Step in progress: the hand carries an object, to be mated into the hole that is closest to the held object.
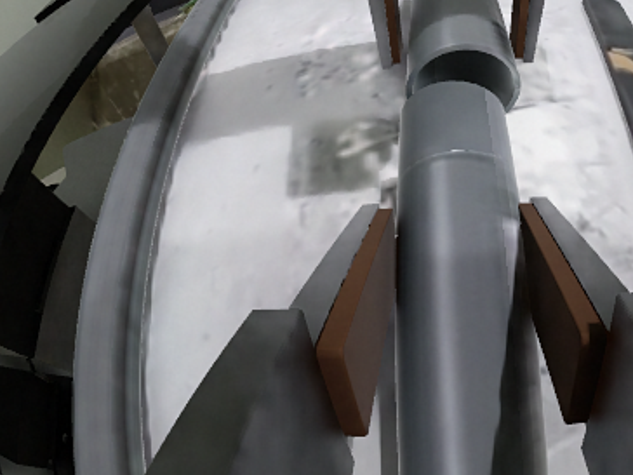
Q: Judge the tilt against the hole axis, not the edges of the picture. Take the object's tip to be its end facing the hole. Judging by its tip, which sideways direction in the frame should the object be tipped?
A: Left
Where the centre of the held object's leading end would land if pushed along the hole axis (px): (450, 82)
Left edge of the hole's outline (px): (412, 95)
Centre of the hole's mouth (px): (463, 90)
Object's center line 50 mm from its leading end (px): (459, 310)

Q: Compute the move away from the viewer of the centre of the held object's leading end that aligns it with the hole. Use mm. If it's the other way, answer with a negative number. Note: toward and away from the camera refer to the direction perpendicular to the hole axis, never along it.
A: 3

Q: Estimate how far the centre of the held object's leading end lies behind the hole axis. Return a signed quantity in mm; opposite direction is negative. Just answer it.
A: -3
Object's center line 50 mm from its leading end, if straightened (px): (467, 308)
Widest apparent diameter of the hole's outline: 102 px
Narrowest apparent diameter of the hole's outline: 76 px
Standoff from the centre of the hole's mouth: 16 mm
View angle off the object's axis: 46°
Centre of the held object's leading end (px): (452, 120)
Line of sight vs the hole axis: 40°
